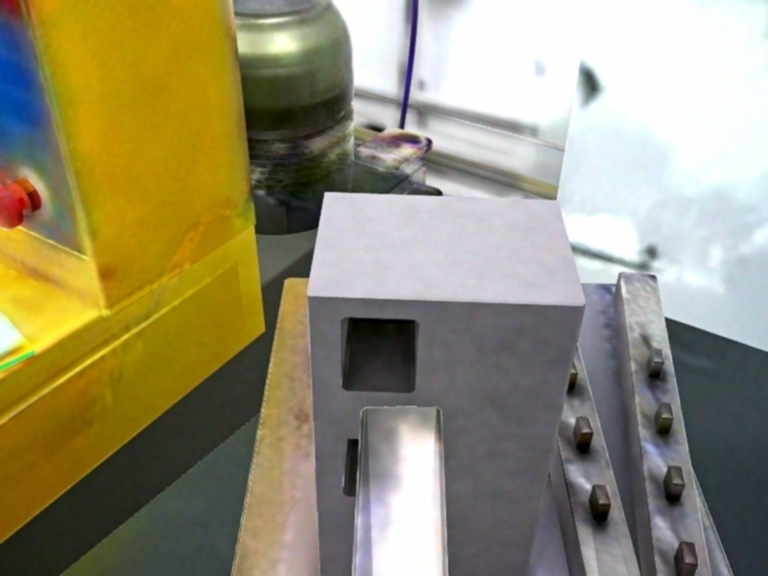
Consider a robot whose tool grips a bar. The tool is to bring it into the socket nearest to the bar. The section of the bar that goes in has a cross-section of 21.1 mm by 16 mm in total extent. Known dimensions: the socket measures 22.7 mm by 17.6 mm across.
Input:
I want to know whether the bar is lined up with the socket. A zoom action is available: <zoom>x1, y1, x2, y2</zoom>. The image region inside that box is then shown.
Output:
<zoom>210, 166, 620, 576</zoom>
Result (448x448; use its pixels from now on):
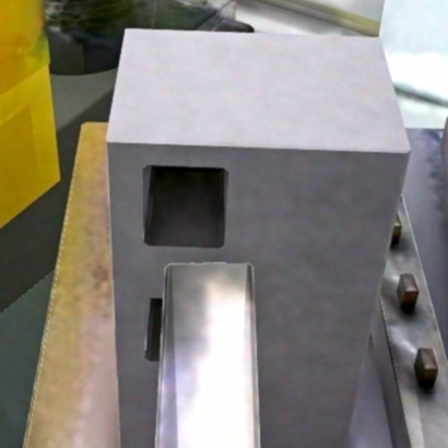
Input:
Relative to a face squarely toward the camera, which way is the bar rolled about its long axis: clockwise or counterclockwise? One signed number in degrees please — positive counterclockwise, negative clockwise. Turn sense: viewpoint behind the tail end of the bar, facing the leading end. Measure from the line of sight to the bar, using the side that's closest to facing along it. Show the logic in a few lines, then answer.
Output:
Across its leading end, its midline runs from [168, 295] to [253, 294]
Square to the camera, that would run from [168, 294] to [253, 295]
So it's rolled about 2° counterclockwise
Answer: 2
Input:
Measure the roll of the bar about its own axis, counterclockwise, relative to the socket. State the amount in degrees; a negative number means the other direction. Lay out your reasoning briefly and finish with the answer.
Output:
Across its leading end, its midline runs from [168, 295] to [253, 294]
Matched to the socket, that would run from [168, 293] to [252, 296]
So it's rolled about 4° counterclockwise
Answer: 4
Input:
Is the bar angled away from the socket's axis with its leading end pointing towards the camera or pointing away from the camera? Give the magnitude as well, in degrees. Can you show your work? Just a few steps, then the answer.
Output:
If it were straight, the bar would be seen about 47° from end-on
It's seen about 53° from end-on
Its tail end leans 53 - 47 = 6° away from the camera, so its leading end points towards the camera
Answer: Towards, 6°
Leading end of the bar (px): [210, 294]
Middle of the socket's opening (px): [184, 208]
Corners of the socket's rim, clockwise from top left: [142, 164], [229, 168], [224, 248], [143, 245]
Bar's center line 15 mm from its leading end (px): [210, 364]
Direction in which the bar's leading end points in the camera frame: [0.02, -0.68, 0.73]
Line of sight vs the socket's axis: 42°
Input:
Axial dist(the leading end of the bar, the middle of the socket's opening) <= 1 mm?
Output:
No
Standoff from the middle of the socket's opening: 24.7 mm
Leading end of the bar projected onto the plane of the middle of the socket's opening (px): [212, 207]
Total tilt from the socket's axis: 6°
